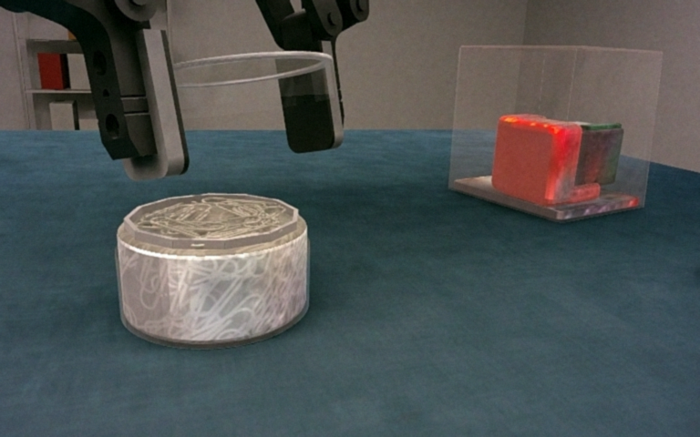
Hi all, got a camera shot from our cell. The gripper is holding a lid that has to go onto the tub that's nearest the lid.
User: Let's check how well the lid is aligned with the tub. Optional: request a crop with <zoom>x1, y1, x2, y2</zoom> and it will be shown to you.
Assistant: <zoom>80, 0, 460, 380</zoom>
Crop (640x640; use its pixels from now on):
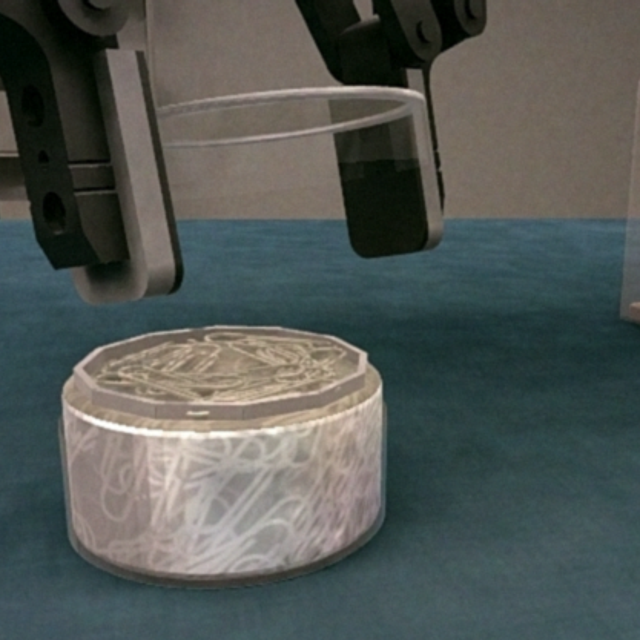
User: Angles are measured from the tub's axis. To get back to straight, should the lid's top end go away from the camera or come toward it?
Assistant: Toward
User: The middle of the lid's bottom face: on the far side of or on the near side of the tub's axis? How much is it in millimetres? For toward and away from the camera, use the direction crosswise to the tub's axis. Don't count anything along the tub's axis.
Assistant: 5.4 mm to the far side
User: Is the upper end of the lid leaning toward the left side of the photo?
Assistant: Yes
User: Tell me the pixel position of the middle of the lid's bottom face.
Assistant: x=272, y=182
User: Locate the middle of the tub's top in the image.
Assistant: x=227, y=359
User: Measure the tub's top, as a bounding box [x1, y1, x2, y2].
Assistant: [73, 326, 367, 404]
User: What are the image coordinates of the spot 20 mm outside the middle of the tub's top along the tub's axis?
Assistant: x=223, y=256
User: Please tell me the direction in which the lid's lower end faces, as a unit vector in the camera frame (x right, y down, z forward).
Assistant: [0.13, 0.98, 0.16]
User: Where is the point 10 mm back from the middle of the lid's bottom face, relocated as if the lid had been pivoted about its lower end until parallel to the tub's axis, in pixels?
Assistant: x=271, y=127
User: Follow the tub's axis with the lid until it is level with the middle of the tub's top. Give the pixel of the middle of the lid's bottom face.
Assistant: x=275, y=351
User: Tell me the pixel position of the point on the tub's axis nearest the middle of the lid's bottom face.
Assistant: x=221, y=184
